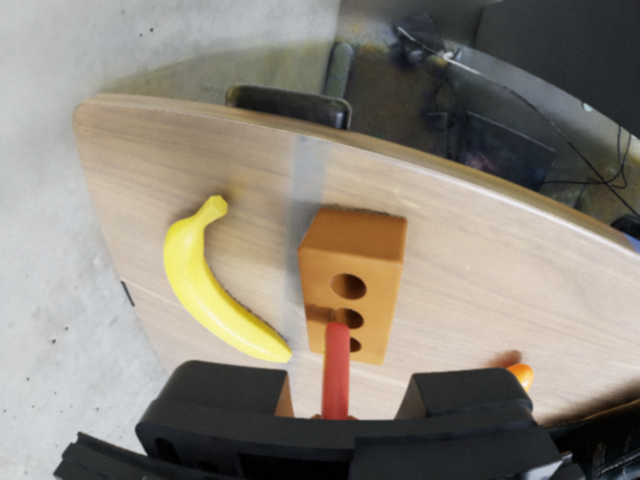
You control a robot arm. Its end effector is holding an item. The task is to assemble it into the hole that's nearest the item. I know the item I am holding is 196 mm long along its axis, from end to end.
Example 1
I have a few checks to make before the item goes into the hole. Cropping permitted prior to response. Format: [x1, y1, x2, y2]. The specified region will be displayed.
[240, 270, 410, 440]
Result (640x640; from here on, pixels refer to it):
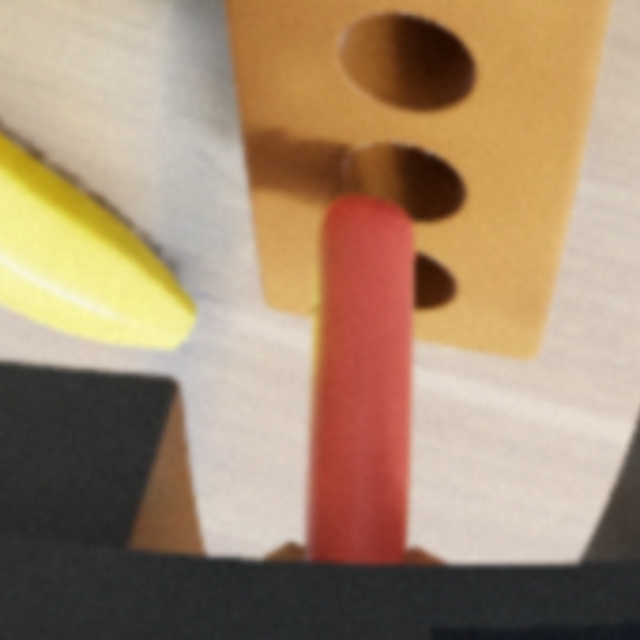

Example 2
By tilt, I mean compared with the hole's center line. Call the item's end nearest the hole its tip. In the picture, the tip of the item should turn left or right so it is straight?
right

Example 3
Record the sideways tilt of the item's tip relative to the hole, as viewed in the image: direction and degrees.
Left, 9°

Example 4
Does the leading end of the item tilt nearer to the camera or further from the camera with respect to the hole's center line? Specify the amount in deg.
0 degrees

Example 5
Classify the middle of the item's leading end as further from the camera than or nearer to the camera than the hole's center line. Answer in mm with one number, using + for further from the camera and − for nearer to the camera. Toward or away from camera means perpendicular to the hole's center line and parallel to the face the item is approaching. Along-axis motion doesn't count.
0.9
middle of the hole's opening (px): (402, 184)
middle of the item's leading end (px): (365, 208)
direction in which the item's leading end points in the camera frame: [0.13, -0.64, 0.76]
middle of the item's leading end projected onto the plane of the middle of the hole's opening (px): (374, 179)
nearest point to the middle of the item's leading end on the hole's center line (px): (394, 213)
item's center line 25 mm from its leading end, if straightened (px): (322, 341)
